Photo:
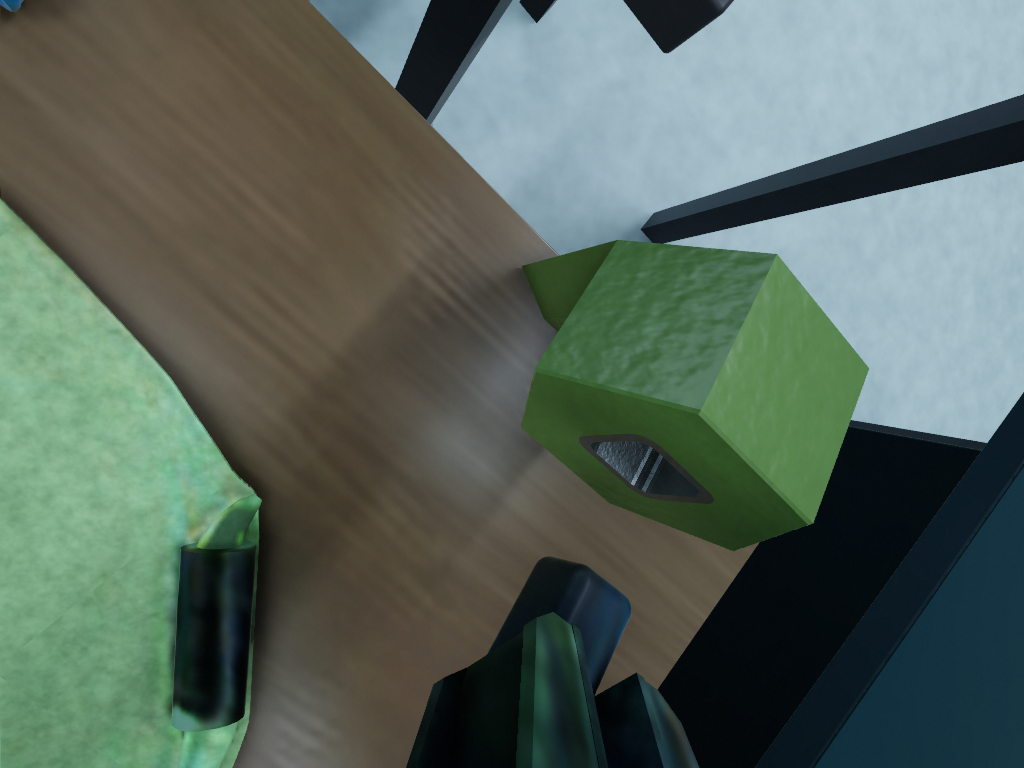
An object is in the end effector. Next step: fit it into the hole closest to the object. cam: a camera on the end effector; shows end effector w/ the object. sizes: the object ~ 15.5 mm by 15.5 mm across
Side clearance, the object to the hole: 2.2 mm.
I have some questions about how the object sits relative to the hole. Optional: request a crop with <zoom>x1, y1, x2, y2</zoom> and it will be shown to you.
<zoom>510, 400, 830, 720</zoom>
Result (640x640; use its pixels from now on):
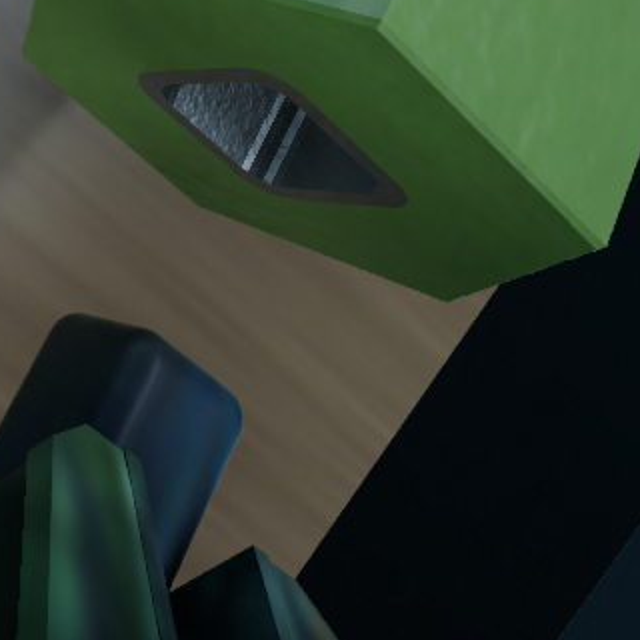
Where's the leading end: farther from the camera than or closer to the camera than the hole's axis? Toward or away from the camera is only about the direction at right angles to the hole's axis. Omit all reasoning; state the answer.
closer
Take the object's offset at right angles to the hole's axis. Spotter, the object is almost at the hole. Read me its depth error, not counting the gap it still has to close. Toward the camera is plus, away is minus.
+7.2 mm
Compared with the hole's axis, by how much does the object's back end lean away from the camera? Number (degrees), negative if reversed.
-1
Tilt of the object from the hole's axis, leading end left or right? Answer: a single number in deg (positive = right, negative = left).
-1
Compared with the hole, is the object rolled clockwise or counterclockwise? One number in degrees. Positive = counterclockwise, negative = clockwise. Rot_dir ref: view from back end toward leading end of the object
-1
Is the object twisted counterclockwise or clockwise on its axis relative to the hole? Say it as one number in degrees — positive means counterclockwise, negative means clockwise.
-1
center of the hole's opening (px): (266, 138)
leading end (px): (157, 351)
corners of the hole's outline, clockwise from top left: (149, 85), (271, 81), (393, 196), (262, 185)
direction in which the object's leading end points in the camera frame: [0.50, -0.77, 0.40]
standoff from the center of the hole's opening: 26.9 mm
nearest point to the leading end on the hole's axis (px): (151, 363)
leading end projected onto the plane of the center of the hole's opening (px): (277, 115)
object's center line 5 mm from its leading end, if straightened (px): (132, 400)
